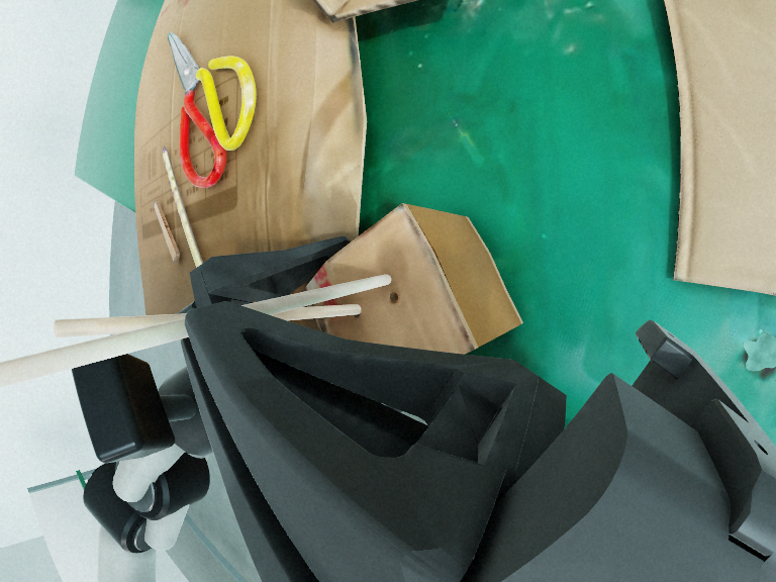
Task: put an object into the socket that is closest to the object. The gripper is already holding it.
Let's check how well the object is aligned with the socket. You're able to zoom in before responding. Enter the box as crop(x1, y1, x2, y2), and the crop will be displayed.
crop(310, 220, 420, 330)
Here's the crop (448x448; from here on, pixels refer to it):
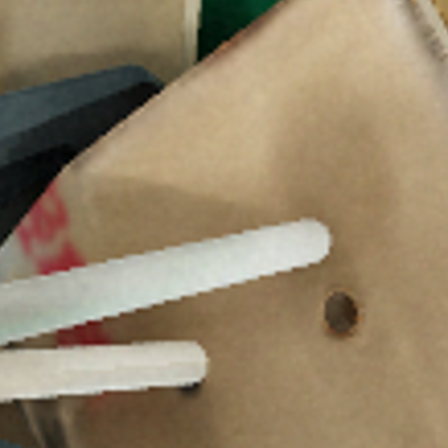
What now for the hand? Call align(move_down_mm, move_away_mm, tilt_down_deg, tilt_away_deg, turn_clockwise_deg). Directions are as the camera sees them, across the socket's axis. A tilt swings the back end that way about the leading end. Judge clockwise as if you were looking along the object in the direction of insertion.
align(8.4, -1.8, -4, 5, 0)
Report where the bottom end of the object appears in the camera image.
(314, 239)
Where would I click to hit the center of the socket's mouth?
(340, 312)
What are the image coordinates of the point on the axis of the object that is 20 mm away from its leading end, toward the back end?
(220, 262)
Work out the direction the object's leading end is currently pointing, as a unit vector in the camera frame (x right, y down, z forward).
[0.47, -0.14, 0.87]
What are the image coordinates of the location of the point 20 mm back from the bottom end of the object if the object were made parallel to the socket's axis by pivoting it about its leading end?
(205, 250)
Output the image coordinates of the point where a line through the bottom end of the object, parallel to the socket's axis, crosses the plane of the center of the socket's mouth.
(317, 239)
